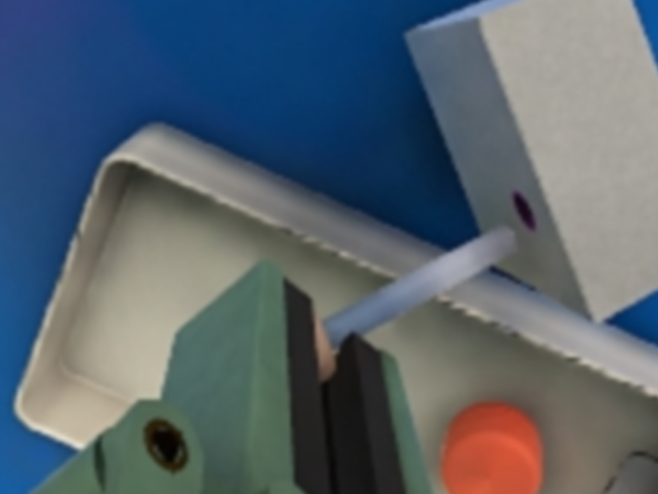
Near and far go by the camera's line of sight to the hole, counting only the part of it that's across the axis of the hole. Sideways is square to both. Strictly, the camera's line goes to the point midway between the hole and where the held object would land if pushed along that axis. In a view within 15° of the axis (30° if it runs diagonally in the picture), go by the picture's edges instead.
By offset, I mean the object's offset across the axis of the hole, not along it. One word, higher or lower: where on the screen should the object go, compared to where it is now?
higher
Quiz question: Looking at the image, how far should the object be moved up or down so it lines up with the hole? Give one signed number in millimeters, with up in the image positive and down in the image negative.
+3.4 mm
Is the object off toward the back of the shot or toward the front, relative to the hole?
Toward the back
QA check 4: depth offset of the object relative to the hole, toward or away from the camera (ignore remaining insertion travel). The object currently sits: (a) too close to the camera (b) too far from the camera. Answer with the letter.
b
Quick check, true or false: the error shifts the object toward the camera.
False
